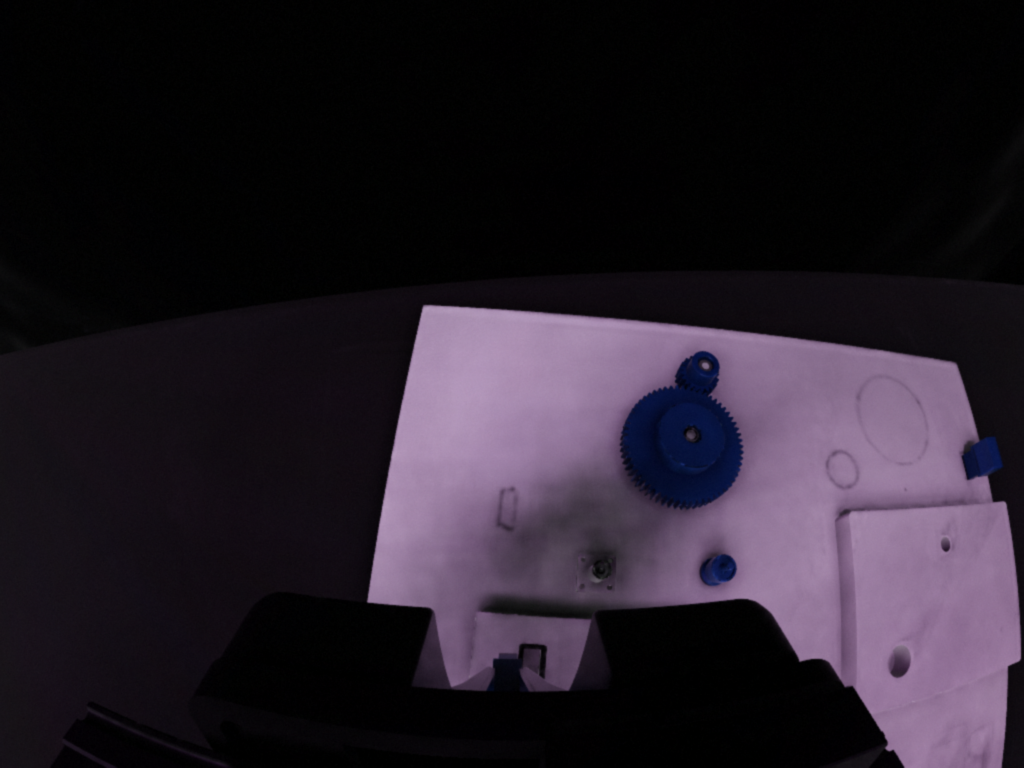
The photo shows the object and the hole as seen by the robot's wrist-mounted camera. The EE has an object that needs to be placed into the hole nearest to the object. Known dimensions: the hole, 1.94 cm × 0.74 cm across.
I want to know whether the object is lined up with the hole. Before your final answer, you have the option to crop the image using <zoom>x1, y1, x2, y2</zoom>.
<zoom>440, 610, 540, 710</zoom>
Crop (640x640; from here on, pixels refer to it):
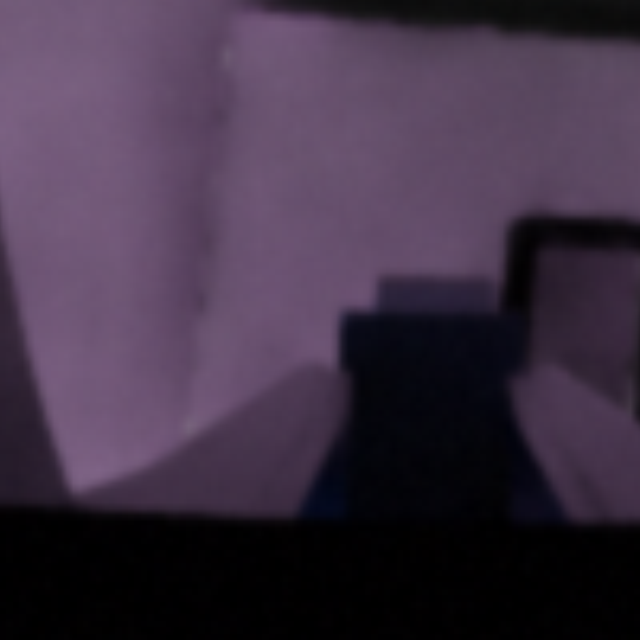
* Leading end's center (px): [434, 432]
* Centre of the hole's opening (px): [580, 389]
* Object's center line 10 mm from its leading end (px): [431, 493]
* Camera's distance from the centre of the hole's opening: 21.6 cm
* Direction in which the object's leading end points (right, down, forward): [0.01, 0.26, 0.97]
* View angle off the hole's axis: 5 degrees

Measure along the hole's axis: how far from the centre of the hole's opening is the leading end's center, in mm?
Can't tell exactly when looking along the axis: probably 32 to 54 mm. A look from the side would settle it.
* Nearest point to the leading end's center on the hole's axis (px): [604, 445]
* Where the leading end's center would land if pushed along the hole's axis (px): [439, 378]

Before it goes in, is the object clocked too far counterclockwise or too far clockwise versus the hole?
counterclockwise

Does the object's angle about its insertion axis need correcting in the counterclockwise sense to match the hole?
No.

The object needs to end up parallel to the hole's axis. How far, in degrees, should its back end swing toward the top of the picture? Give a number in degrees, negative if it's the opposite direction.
13
